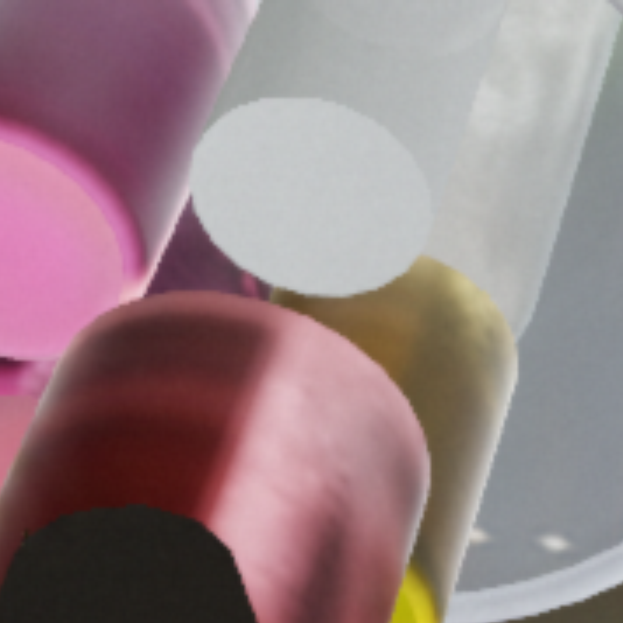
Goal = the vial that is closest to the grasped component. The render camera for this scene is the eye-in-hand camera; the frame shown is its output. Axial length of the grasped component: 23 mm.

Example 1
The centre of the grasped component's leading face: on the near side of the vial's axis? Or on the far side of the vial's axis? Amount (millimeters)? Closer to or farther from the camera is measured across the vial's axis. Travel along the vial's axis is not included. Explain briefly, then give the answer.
Leading end at [236, 442], vial at [309, 199]
Gap along the axis ≈ 22.6 mm
Pushed straight on, it lands at [358, 125]
Its miss has a component of 86.4 px to the near side
Scale that way ≈ 15.94 px/mm
Offset = 86.4 / 15.94 = 5.4 mm
Answer: near side, 5.4 mm
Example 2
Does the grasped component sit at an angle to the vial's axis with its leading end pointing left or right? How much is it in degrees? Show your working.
Leading end at [236, 442]
10 mm back along its center line: [173, 612]
If it were straight, that would be at [172, 611]
The difference has a component of 1.3 px right
At about 24.81 px/mm, that's 1.3 / 24.81 = 0.1 mm
Its rear end leans asin(0.1 / 10) = 1° that way, so its leading end points left
Answer: left, 1°
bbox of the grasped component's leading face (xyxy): [51, 290, 430, 579]
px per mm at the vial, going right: 19.9
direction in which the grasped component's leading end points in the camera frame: [0.30, -0.73, 0.62]
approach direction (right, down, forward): [0.30, -0.73, 0.62]
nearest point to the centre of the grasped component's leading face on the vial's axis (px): [185, 513]
